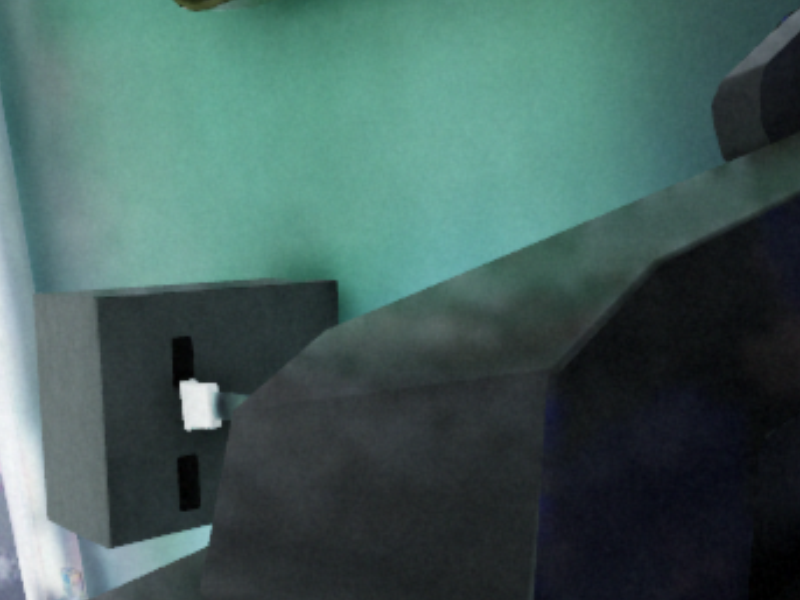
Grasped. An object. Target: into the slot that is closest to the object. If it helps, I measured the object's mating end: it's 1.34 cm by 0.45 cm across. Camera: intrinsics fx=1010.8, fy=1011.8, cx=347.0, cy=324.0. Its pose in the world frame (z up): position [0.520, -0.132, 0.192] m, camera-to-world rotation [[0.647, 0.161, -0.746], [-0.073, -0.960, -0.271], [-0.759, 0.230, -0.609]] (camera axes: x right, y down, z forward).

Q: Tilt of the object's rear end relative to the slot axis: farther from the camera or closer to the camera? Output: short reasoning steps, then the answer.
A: Leading end at [187, 405]
20 mm back along its center line: [225, 400]
If it were straight, that would be at [227, 413]
The difference has a component of 3.1 px closer to the camera
At about 3.29 px/mm, that's 3.1 / 3.29 = 0.9 mm
Its rear end leans asin(0.9 / 20) = 3° that way, so its leading end points farther from the camera
Answer: closer
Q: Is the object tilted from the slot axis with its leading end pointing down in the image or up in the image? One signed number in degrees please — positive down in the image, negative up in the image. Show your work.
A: Leading end at [187, 405]
20 mm back along its center line: [225, 400]
If it were straight, that would be at [227, 413]
The difference has a component of 13.4 px up in the image
At about 3.94 px/mm, that's 13.4 / 3.94 = 3.4 mm
Its rear end leans asin(3.4 / 20) = 10° that way, so its leading end points down in the image
Answer: 10
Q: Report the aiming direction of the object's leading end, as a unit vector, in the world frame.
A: [-0.96, -0.29, 0.03]
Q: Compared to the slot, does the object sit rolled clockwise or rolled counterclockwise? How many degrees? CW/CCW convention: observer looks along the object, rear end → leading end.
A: 1° counterclockwise
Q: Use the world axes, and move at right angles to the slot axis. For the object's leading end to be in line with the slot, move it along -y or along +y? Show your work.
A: Move down in the image ≈ -10.6 mm, along [0.11, -0.90, 0.42]
Move farther from the camera ≈ 0.7 mm, along [0.05, -0.41, -0.91]
y: -10.6 × -0.9 + 0.7 × -0.41 = 9.3 mm
Answer: +y
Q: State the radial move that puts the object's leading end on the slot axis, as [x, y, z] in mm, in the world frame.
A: [-1.1, 9.3, -5.1]
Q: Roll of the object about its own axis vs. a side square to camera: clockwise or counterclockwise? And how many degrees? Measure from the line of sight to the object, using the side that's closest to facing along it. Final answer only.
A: 2° counterclockwise
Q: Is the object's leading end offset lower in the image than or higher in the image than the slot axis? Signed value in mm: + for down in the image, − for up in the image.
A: 10.6
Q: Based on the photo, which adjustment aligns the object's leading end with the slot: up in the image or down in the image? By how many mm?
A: 10.6 mm up
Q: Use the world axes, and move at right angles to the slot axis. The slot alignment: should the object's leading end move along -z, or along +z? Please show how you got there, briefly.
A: Move down in the image ≈ -10.6 mm, along [0.11, -0.90, 0.42]
Move farther from the camera ≈ 0.7 mm, along [0.05, -0.41, -0.91]
z: -10.6 × 0.42 + 0.7 × -0.91 = -5.1 mm
Answer: -z
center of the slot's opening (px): [183, 365]
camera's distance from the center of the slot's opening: 28.4 cm
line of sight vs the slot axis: 31°
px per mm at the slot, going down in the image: 3.6
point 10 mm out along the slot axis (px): [202, 367]
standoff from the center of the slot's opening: 7.3 mm
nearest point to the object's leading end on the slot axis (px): [196, 367]
